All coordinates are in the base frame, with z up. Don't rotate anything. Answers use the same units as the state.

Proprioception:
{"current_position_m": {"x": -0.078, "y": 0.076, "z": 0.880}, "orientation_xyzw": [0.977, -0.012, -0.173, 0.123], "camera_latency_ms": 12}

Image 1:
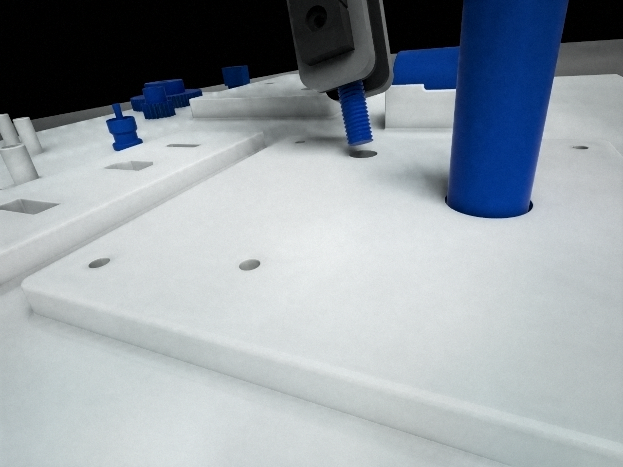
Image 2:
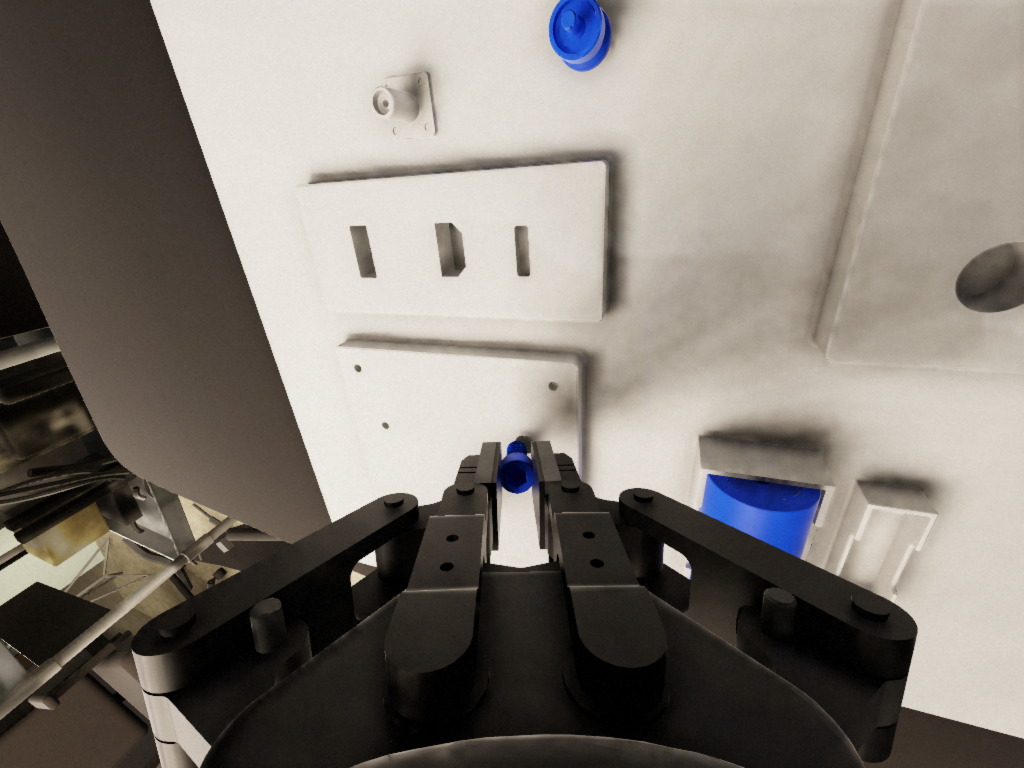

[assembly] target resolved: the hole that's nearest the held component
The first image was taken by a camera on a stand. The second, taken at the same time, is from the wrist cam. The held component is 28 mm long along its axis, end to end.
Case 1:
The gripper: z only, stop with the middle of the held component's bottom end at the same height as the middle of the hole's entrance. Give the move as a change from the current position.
{"x": 0.000, "y": 0.000, "z": -0.004}

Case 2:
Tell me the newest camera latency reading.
12 ms
